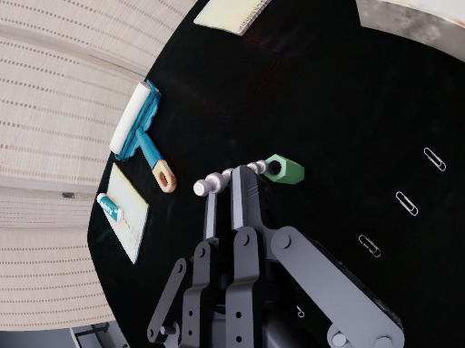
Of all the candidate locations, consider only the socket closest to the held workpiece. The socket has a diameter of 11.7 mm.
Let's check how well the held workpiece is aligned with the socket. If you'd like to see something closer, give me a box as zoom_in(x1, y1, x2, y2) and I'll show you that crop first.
zoom_in(220, 110, 320, 210)
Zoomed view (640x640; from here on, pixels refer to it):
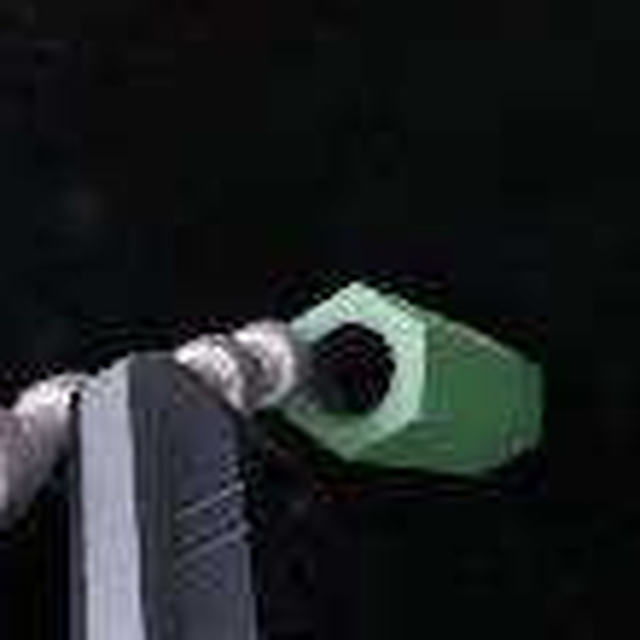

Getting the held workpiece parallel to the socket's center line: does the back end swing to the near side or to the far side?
far side

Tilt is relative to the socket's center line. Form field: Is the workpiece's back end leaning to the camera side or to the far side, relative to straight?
The back end leans 9.3° to the camera side.

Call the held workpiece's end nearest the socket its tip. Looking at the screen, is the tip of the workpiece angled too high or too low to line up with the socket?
Too high

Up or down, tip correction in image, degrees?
Down 12.1°

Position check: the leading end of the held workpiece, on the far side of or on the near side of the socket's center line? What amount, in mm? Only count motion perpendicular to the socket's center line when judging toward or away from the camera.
far side, 8.9 mm

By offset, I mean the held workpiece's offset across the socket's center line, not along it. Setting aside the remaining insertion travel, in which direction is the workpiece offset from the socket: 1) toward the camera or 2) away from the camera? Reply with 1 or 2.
2
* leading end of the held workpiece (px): (272, 363)
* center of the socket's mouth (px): (350, 369)
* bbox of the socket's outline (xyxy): [307, 323, 394, 417]
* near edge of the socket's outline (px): (393, 380)
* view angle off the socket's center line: 25.1°
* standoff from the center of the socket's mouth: 3.5 mm
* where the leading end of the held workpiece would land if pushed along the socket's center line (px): (285, 366)
